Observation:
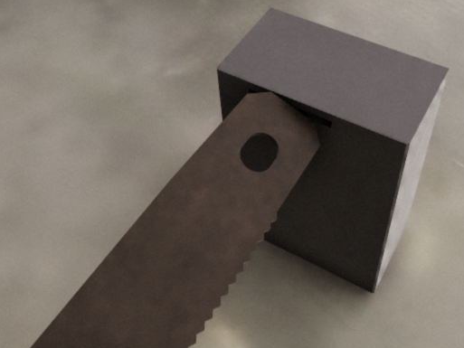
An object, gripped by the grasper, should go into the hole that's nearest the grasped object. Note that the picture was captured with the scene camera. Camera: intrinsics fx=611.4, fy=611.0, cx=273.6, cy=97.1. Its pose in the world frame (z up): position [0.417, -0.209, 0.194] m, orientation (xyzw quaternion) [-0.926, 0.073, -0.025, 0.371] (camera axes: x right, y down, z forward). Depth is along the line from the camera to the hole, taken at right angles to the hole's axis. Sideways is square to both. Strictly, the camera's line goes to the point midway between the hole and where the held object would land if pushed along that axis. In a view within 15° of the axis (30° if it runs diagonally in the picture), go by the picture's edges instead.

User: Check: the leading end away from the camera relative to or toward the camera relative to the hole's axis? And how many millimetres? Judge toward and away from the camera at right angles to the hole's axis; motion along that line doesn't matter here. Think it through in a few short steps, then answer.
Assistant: Leading end at (291, 108), hole at (289, 107)
Gap along the axis ≈ 0.3 mm
Pushed straight in, it lands at (292, 107)
Its miss has a component of 1.7 px toward the camera
Scale that way ≈ 2.28 px/mm
Offset = 1.7 / 2.28 = 0.7 mm
Final answer: toward, 0.7 mm

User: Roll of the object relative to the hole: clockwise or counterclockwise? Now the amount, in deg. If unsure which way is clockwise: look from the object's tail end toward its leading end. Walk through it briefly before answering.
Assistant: Across its leading end, its midline runs from (265, 90) to (317, 127)
Matched to the hole, that would run from (264, 97) to (320, 120)
So it's rolled about 22° clockwise
Final answer: clockwise, 22°

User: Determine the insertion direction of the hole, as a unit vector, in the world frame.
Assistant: [0.62, 0.79, 0.00]

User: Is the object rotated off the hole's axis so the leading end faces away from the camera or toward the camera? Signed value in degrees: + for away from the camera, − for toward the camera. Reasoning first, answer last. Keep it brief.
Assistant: If it were straight, the object would be seen about 53° from end-on
It's seen about 53° from end-on
Its tail end leans 53 - 53 = 0°
Final answer: 0

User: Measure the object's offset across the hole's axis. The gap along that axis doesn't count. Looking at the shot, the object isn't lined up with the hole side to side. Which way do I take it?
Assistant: Left

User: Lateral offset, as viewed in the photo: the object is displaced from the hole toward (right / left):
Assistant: Right

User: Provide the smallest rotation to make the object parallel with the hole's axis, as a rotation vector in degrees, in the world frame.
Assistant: [0, 0, 0]

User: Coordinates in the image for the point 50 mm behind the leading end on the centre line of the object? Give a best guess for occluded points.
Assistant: (180, 259)

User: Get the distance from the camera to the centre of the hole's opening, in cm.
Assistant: 16.1 cm
